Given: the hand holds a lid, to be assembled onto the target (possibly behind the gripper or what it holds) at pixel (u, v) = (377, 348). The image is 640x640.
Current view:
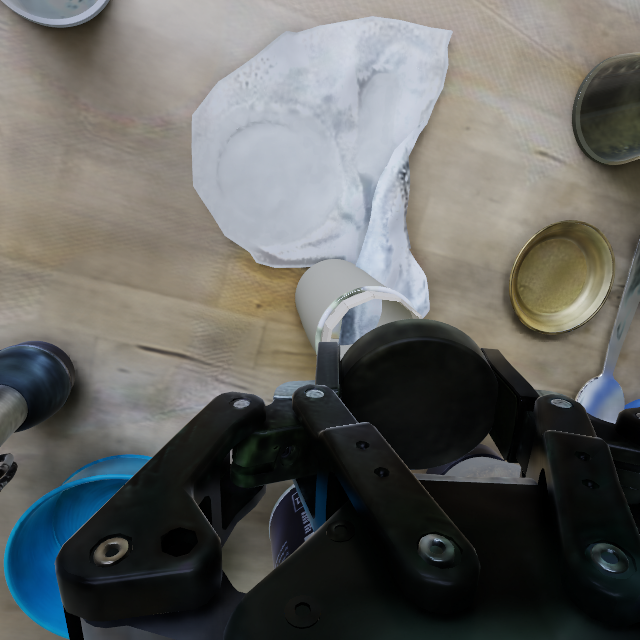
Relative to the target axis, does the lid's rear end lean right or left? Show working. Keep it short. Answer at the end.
Leading end at x=410, y=385
10 mm back along its center line: x=415, y=403
If it were straight, that would be at x=422, y=397
The difference has a component of 5.7 px left
At about 3.03 px/mm, that's 5.7 / 3.03 = 1.9 mm
Its rear end leans asin(1.9 / 10) = 11° that way, so its leading end points right
Answer: Left
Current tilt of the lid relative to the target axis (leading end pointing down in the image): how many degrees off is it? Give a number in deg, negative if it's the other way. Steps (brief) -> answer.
Leading end at x=410, y=385
10 mm back along its center line: x=415, y=403
If it were straight, that would be at x=422, y=397
The difference has a component of 5.6 px down in the image
At about 2.94 px/mm, that's 5.6 / 2.94 = 1.9 mm
Its rear end leans asin(1.9 / 10) = 11° that way, so its leading end points up in the image
Answer: -11
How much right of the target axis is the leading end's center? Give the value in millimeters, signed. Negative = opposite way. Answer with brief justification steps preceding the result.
Leading end at x=410, y=385, target at x=377, y=348
Gap along the axis ≈ 39.3 mm
Pushed straight on, it lands at x=376, y=348
Its miss has a component of 1.2 px left
Scale that way ≈ 2.33 px/mm
Offset = 1.2 / 2.33 = 0.5 mm
Answer: -0.5
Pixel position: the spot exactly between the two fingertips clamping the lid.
x=404, y=367
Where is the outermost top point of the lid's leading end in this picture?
x=417, y=316
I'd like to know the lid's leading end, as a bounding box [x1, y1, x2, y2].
[334, 318, 488, 444]
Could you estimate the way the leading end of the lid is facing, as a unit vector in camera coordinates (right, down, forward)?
[0.02, -0.44, 0.90]
